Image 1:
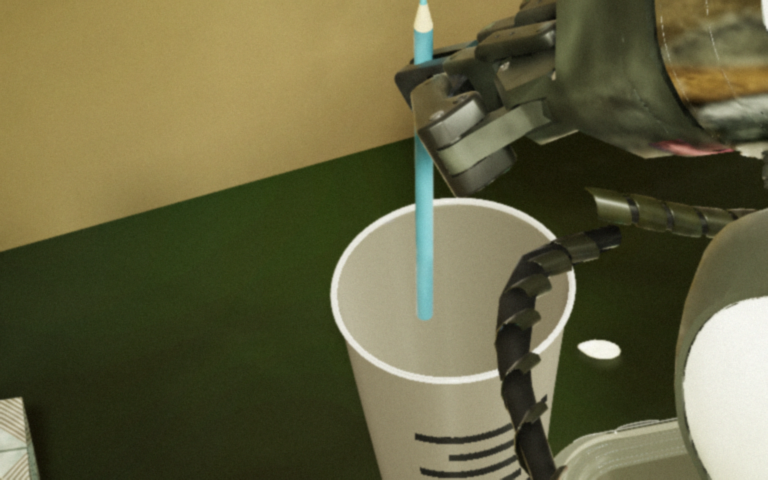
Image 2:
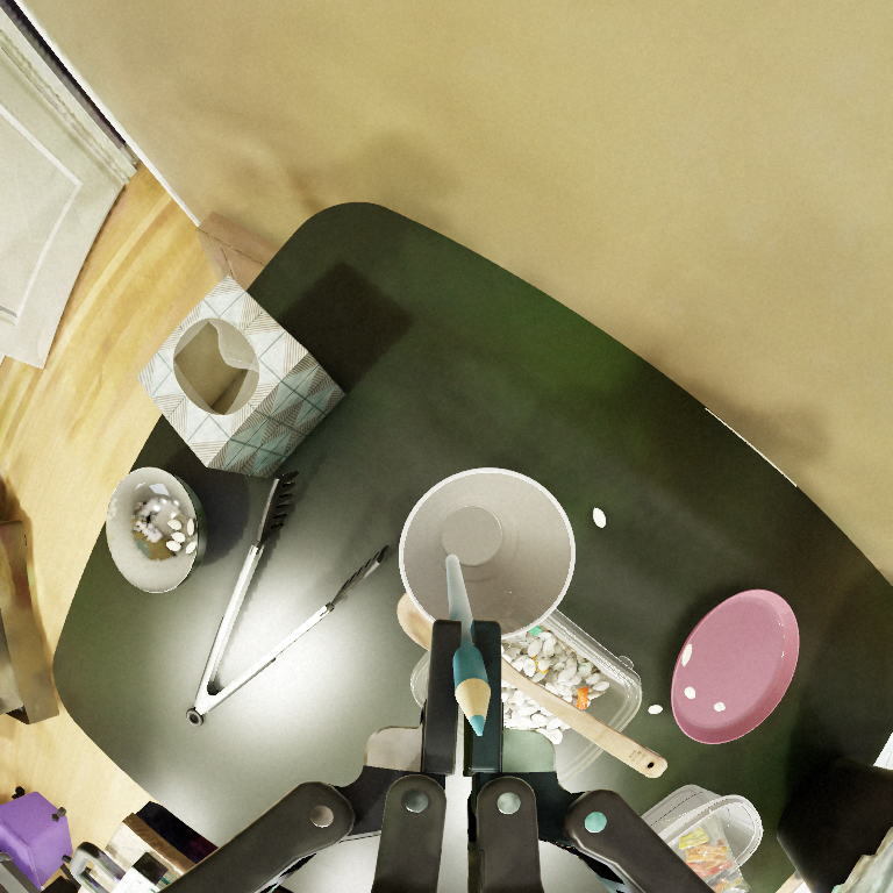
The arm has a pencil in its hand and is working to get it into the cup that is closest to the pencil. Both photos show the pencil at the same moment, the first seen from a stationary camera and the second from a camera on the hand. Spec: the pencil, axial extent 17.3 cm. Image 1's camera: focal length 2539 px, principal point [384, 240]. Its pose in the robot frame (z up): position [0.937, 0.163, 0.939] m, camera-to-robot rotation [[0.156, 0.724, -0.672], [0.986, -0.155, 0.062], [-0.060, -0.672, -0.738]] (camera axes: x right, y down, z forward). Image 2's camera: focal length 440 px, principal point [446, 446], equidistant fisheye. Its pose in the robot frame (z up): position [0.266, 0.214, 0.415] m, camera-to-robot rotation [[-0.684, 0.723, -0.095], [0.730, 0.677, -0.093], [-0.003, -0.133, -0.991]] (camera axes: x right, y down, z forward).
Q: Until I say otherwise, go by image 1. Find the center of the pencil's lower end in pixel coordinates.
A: [424, 315]
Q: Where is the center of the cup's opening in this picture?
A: [452, 286]
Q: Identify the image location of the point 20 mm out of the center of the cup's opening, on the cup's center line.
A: [450, 252]
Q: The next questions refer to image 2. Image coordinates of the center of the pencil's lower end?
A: [452, 560]
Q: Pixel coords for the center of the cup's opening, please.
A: [488, 556]
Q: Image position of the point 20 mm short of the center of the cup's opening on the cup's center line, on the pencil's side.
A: [492, 561]
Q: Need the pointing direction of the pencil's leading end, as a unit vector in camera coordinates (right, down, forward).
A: [-0.01, 0.09, 1.00]
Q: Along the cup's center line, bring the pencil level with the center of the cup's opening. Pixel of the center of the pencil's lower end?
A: [452, 559]
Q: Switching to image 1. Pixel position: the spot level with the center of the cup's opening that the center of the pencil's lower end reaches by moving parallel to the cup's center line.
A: [425, 319]
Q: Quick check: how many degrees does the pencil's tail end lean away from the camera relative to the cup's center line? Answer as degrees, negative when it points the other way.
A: -1
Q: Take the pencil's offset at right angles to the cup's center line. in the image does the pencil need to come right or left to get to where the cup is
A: right
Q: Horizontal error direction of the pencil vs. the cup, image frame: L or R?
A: L
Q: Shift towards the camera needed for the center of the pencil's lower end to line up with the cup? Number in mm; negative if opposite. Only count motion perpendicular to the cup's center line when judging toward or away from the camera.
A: -16
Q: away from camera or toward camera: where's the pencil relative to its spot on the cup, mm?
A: toward camera, 16 mm
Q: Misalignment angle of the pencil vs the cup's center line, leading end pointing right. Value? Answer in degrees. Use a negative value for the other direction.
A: -3
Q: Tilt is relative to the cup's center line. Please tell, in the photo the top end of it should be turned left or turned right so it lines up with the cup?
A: left
